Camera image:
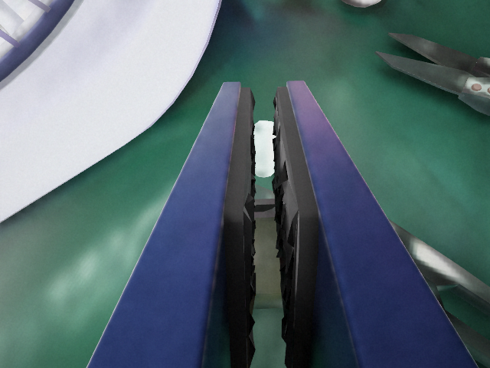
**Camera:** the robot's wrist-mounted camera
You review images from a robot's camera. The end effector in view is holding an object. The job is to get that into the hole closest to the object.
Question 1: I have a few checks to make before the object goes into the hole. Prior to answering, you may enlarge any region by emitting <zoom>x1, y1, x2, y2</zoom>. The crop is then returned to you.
<zoom>220, 110, 360, 250</zoom>
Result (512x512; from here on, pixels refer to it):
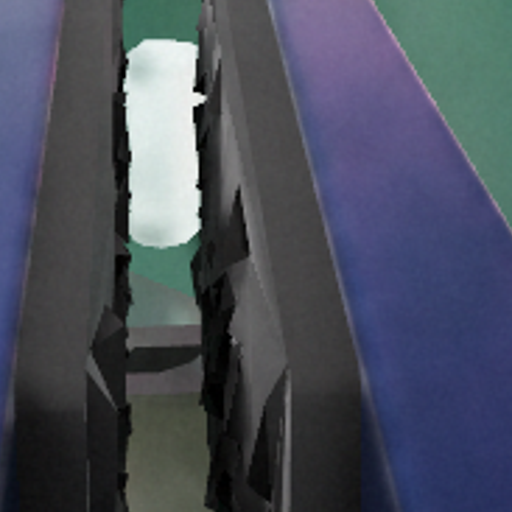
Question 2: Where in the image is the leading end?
(166, 241)
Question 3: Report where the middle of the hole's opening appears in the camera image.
(164, 359)
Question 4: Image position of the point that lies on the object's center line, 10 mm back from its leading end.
(166, 92)
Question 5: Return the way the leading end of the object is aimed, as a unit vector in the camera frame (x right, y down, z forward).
[0.02, 0.88, 0.47]
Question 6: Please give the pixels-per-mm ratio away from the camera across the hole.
7.9
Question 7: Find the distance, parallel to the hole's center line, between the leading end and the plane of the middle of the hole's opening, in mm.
7.5 mm
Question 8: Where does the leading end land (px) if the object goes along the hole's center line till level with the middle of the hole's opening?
(167, 345)
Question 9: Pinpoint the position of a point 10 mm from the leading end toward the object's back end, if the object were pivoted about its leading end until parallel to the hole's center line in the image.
(166, 91)
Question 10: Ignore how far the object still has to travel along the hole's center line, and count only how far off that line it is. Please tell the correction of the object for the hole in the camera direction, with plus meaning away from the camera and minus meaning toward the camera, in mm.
-1.8 mm
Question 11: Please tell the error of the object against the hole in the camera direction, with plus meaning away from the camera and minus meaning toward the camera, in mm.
+1.8 mm
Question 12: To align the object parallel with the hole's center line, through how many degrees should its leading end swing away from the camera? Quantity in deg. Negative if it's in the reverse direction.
-0.9
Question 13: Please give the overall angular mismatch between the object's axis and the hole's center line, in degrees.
0.9°
